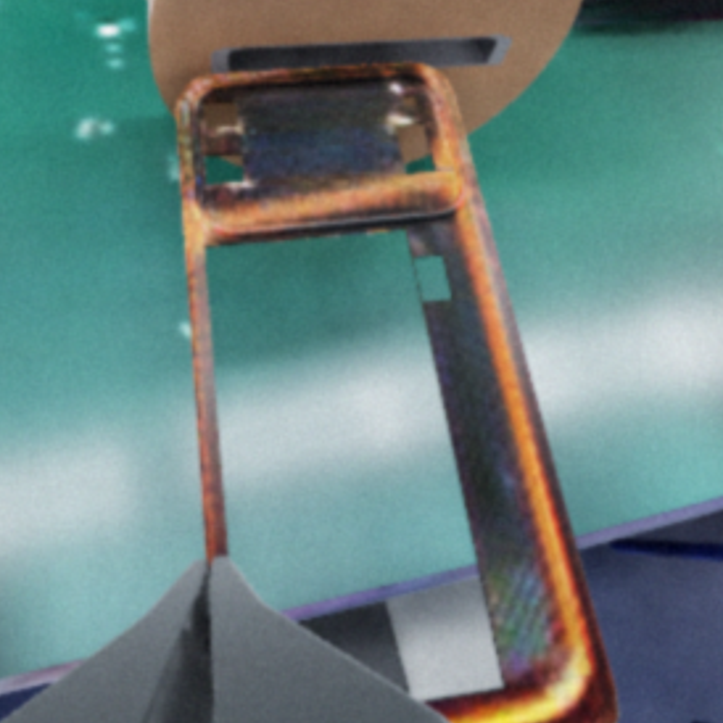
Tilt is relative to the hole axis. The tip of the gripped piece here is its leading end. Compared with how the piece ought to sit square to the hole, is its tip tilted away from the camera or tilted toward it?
Toward it

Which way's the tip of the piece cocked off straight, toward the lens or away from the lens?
Toward

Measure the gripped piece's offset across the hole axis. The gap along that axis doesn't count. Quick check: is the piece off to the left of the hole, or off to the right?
It's off to the left.

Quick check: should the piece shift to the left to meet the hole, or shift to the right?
It should shift to the right.

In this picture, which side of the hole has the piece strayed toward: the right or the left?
It has strayed toward the left.

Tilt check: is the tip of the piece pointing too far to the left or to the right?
right

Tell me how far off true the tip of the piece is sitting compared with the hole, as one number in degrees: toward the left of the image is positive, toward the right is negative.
-2°
